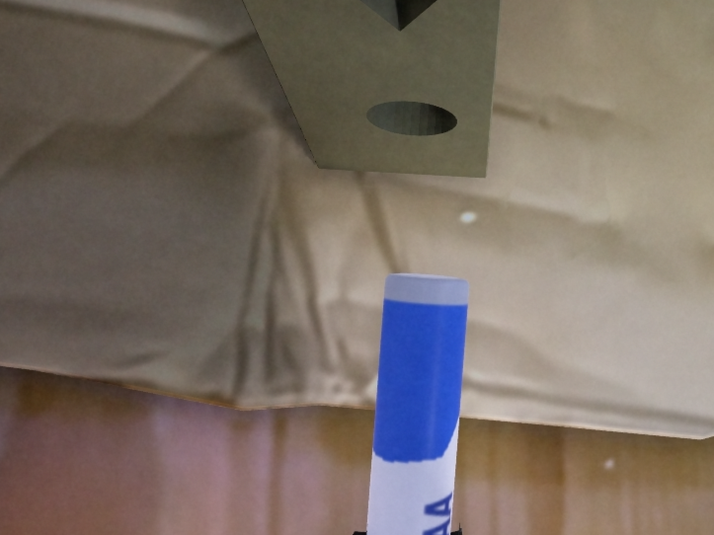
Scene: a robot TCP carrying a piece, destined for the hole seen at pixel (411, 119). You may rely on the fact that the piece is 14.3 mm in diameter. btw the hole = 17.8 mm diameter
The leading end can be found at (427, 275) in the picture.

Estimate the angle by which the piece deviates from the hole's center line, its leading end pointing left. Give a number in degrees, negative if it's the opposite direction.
0
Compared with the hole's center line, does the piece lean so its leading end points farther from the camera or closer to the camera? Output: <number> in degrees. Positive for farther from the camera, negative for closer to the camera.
-15
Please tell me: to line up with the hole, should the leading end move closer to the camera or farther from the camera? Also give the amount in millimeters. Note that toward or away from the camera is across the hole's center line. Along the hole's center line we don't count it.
17.1 mm farther
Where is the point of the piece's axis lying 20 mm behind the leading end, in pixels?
(419, 392)
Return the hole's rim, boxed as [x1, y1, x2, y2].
[366, 101, 457, 135]
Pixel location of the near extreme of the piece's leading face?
(428, 277)
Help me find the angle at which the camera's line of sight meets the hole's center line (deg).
68
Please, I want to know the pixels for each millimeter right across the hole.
5.1
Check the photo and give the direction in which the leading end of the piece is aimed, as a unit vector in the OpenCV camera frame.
[0.08, -1.00, -0.03]
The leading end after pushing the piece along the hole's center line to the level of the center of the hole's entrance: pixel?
(440, 85)
